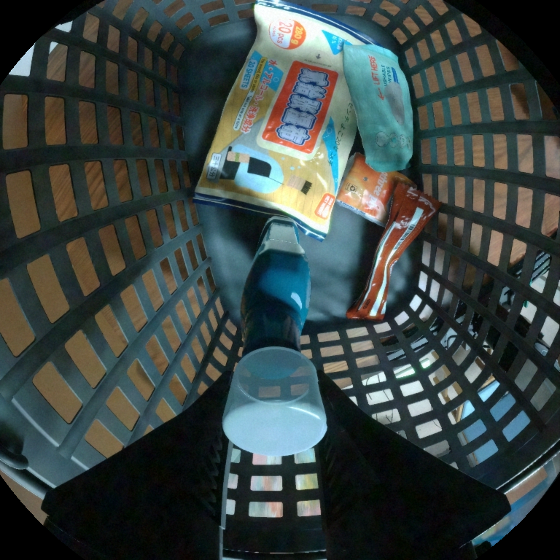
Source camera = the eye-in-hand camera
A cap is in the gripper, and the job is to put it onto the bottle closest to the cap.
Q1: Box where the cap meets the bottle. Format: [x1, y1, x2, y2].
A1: [180, 310, 360, 490]
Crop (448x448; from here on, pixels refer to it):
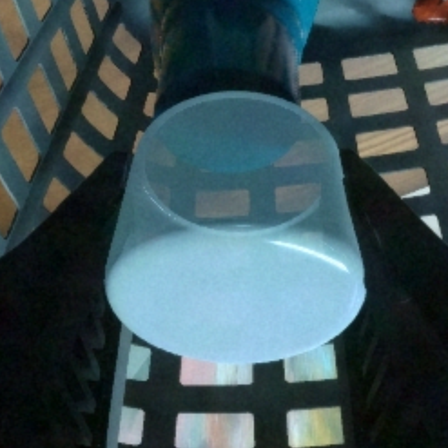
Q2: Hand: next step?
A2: Tilt the cap's rear end 7° away from the camera, pivoting on its leading end. Shift the cap 2 mm left. Then push it straight on.
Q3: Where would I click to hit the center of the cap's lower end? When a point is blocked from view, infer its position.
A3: (237, 171)
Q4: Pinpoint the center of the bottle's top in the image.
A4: (227, 129)
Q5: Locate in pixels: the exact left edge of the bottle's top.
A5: (152, 125)
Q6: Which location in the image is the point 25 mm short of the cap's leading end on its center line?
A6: (235, 297)
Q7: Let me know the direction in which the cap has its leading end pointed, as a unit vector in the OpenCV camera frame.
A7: [0.00, -0.32, 0.95]
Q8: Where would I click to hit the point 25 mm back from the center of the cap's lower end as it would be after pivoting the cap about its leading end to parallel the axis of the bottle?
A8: (234, 308)
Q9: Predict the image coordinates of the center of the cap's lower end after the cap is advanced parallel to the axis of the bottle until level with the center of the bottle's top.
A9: (238, 130)
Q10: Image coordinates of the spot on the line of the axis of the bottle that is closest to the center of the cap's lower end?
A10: (225, 170)
